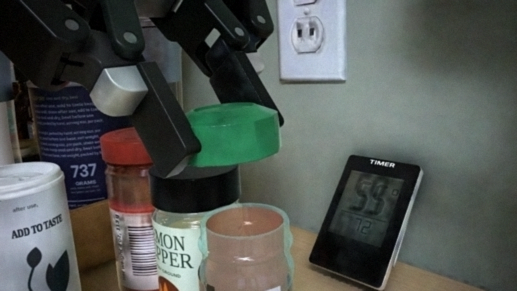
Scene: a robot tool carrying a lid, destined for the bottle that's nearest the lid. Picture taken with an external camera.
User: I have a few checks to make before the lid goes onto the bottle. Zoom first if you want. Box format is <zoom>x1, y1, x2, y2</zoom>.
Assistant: <zoom>120, 50, 360, 290</zoom>
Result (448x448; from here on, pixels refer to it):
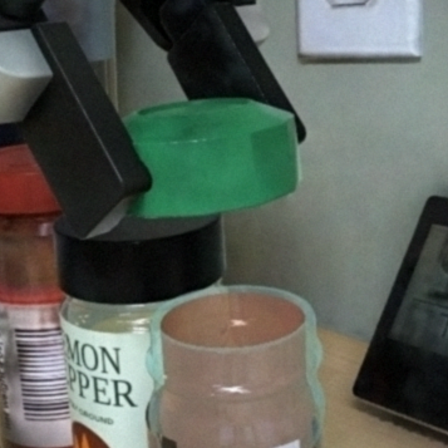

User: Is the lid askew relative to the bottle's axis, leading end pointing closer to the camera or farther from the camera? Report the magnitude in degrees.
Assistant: Closer, 1°

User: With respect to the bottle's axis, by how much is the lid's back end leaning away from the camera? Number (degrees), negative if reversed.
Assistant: 1

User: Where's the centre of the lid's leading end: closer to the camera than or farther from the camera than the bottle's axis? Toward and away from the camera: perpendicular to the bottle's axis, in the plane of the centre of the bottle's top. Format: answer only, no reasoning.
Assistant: Farther

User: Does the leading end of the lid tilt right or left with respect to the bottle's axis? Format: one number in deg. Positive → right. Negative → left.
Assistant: 3

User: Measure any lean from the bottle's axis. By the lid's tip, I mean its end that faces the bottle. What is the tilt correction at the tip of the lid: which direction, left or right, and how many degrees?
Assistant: Left, 3°
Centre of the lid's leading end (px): (202, 190)
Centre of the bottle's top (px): (232, 315)
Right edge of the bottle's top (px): (315, 309)
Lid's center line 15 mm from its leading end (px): (194, 119)
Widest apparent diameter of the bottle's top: 166 px
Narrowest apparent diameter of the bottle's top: 66 px
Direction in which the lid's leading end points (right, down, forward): [0.09, 0.97, 0.21]
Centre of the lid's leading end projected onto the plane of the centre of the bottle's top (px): (209, 310)
